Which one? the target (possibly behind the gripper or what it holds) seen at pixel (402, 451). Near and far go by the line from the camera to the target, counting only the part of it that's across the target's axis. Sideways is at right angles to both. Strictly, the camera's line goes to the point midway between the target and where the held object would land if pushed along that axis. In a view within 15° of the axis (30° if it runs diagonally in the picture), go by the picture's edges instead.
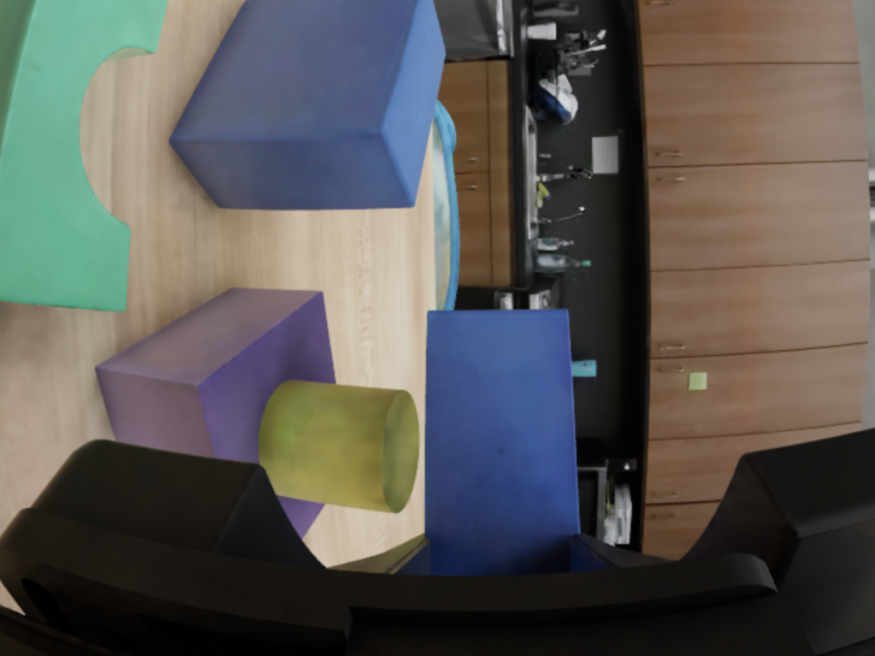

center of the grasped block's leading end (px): [437, 461]
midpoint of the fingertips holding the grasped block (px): [496, 545]
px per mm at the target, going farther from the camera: 1.0
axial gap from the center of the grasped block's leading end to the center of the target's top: 10.2 mm
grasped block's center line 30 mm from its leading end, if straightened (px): [539, 465]
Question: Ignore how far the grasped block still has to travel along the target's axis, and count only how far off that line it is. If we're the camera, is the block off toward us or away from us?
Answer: away from us
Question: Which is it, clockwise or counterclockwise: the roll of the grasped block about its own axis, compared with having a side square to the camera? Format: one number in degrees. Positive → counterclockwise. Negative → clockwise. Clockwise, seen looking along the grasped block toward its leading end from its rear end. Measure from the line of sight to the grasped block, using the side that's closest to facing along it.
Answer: -2
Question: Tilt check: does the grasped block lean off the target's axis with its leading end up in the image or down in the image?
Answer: down
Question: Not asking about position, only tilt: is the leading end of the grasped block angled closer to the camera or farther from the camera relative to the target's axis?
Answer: closer
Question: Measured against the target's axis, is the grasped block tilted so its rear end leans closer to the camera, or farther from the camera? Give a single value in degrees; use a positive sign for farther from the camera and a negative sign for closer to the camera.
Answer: 9
